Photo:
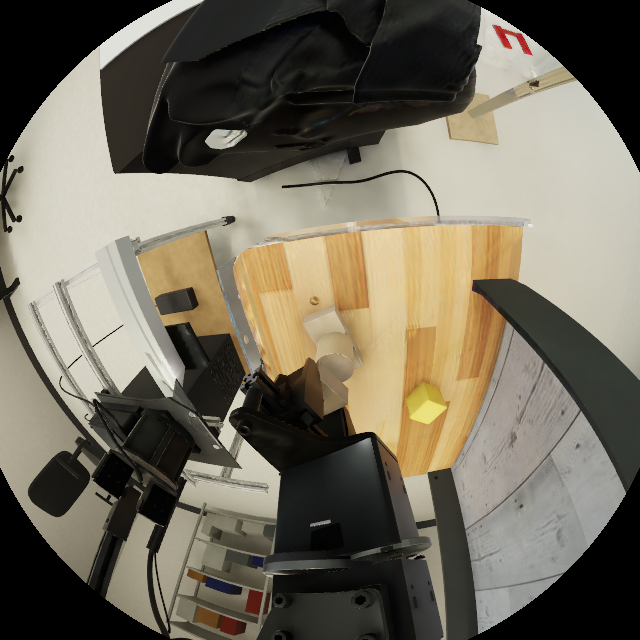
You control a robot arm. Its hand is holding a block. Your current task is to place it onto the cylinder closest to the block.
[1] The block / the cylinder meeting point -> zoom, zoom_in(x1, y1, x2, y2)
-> zoom_in(230, 290, 350, 410)
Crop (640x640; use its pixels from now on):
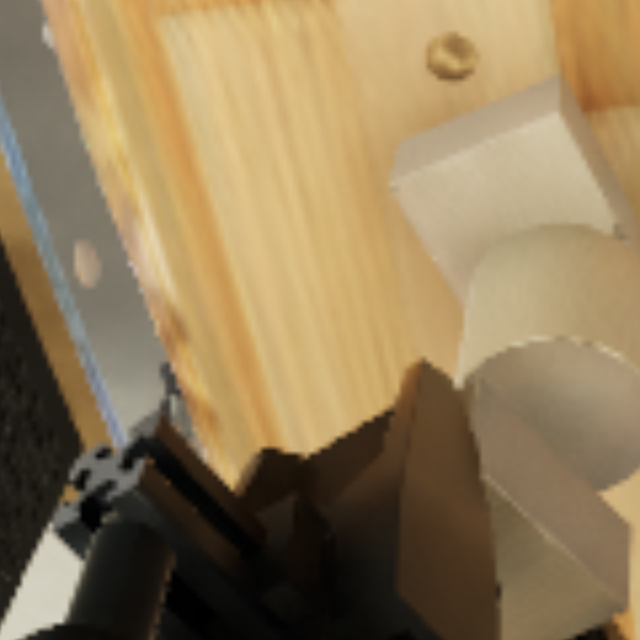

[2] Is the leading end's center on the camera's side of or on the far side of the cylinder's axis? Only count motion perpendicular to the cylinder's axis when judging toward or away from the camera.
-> Camera's side

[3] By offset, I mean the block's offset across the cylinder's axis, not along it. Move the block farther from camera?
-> Yes

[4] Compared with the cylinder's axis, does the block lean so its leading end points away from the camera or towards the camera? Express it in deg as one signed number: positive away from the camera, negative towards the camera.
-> +0.2

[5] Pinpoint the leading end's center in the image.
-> (464, 507)

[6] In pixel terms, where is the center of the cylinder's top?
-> (555, 424)

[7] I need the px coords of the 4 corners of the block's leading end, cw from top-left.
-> (295, 485), (479, 373), (636, 526), (451, 619)

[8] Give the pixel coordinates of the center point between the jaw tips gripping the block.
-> (447, 542)

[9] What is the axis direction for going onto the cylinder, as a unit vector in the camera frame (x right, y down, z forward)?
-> [0.08, -0.47, 0.88]

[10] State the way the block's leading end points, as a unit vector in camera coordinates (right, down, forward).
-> [0.11, -0.47, 0.88]

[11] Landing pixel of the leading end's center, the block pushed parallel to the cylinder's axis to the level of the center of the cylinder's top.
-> (478, 400)

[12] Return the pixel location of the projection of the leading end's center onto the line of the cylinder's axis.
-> (549, 532)
